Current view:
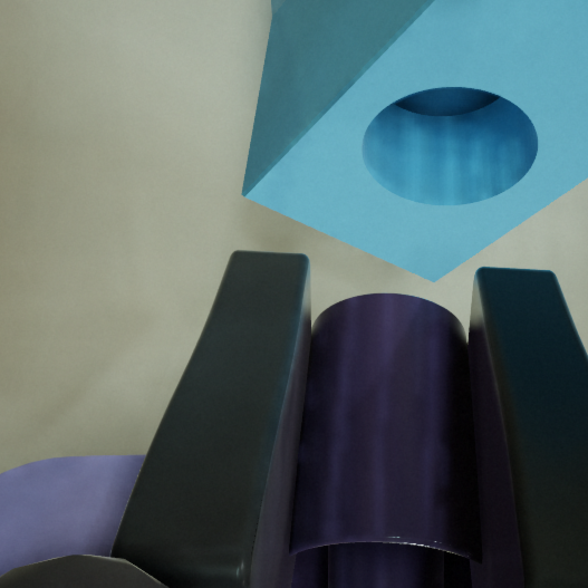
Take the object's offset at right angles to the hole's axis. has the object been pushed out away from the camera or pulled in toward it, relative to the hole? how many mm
pulled in toward the camera, 2.9 mm
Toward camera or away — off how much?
2.9 mm toward the camera.
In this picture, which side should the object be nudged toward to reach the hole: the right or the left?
It should be nudged toward the right.
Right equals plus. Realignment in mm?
7.0 mm
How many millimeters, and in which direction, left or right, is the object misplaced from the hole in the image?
7.0 mm, left
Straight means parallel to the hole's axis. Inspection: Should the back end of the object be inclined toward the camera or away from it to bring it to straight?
The back end should be inclined 2° away from the camera.
